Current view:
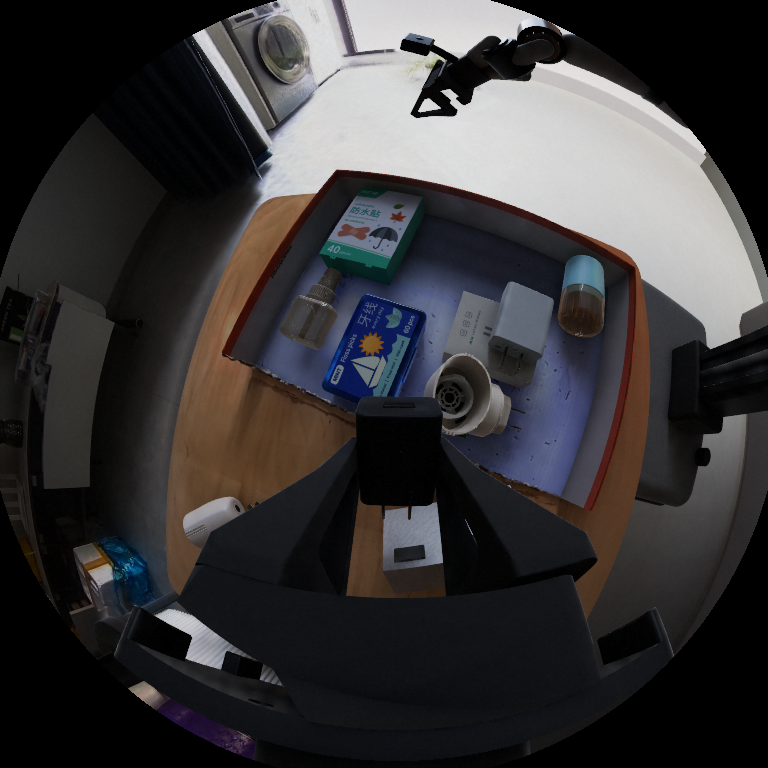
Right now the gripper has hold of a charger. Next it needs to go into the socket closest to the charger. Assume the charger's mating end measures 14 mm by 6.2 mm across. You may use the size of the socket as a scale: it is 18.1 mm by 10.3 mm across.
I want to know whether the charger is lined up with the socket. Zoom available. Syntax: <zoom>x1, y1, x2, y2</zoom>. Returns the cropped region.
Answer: <zoom>310, 390, 500, 580</zoom>
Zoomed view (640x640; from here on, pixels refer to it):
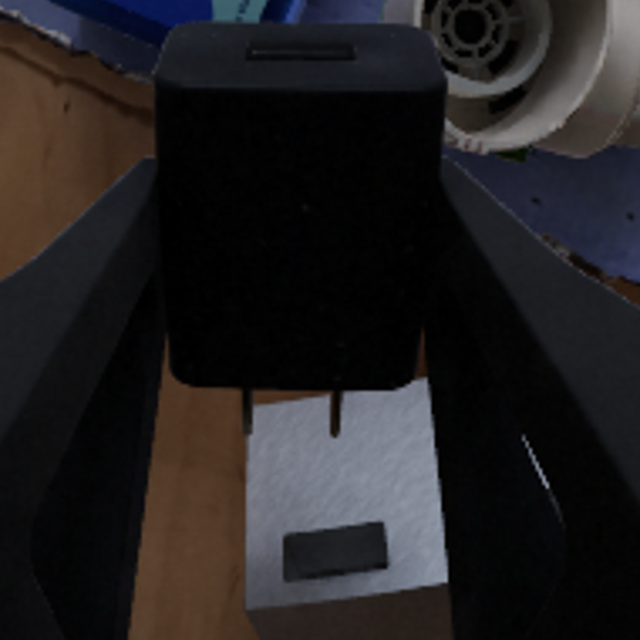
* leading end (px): [291, 423]
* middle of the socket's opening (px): [334, 551]
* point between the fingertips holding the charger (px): [296, 196]
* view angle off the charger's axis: 45°
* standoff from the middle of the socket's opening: 36.5 mm
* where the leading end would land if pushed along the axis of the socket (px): [333, 544]
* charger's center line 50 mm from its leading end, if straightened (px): [202, 156]
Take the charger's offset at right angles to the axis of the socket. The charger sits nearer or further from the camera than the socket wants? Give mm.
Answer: Further, 1.7 mm.
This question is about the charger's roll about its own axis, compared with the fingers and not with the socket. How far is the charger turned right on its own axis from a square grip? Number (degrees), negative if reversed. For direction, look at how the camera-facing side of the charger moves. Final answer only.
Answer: -1
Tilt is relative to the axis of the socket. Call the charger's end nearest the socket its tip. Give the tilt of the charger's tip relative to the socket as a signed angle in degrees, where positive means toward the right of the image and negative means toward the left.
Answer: -14°
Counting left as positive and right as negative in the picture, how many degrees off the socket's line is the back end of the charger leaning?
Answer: -14°
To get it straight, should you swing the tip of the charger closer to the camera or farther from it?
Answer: farther
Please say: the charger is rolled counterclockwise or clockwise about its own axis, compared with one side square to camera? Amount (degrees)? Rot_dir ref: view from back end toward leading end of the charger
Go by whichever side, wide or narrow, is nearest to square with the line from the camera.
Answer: 0°
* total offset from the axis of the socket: 1.7 mm
